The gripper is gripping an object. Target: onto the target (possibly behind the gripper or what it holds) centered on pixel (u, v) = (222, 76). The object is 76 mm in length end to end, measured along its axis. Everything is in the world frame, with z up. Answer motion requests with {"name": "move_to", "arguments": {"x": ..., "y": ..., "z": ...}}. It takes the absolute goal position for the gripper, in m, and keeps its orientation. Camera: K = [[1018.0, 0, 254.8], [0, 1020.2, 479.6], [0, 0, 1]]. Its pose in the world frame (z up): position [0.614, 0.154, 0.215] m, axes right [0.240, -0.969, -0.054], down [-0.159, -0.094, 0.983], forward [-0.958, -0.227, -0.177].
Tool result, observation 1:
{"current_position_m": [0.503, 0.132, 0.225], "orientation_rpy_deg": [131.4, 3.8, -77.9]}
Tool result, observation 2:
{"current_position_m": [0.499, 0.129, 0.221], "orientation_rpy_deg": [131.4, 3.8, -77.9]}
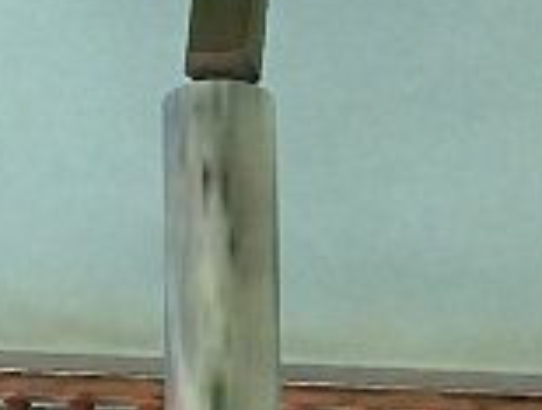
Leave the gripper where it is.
{"name": "move_to", "arguments": {"x": 0.499, "y": 0.129, "z": 0.221}}

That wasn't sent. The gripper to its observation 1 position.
{"name": "move_to", "arguments": {"x": 0.503, "y": 0.132, "z": 0.225}}

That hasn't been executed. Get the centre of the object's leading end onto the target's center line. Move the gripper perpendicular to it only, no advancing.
{"name": "move_to", "arguments": {"x": 0.503, "y": 0.129, "z": 0.221}}
